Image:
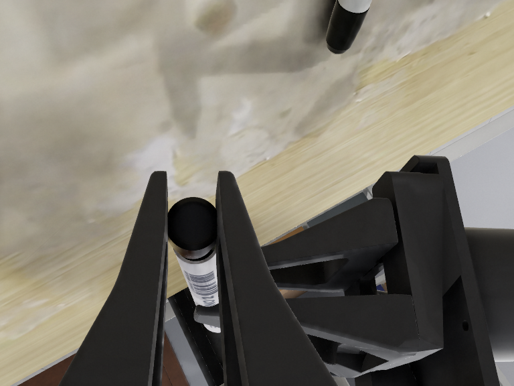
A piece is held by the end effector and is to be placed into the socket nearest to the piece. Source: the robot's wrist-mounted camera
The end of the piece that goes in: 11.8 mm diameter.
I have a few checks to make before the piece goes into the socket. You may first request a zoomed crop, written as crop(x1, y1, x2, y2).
crop(140, 160, 270, 290)
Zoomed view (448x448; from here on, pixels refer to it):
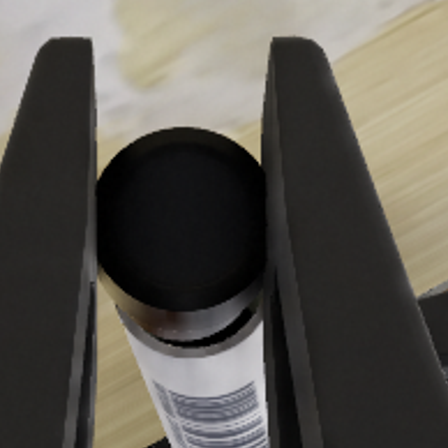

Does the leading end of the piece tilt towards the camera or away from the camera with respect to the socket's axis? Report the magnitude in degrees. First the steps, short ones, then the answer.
Leading end at (183, 270)
20 mm back along its center line: (183, 226)
If it were straight, that would be at (155, 173)
The difference has a component of 55.5 px towards the camera
At about 12.6 px/mm, that's 55.5 / 12.6 = 4.4 mm
Its tail end leans asin(4.4 / 20) = 13° that way, so its leading end points away from the camera
Answer: away, 13°

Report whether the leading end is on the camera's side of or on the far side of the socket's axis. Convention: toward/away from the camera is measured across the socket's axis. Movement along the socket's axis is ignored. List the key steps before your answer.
Leading end at (183, 270), socket at (194, 280)
Gap along the axis ≈ 6.5 mm
Pushed straight in, it lands at (191, 297)
Its miss has a component of 15.7 px towards the camera
Scale that way ≈ 10.9 px/mm
Offset = 15.7 / 10.9 = 1.4 mm
Answer: camera's side

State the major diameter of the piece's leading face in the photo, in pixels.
144 px

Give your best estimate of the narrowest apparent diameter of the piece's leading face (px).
141 px

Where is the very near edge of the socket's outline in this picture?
(212, 344)

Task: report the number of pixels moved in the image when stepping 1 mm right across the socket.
11.7

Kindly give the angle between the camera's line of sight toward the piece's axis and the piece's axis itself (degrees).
9°

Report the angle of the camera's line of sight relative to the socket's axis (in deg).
21°
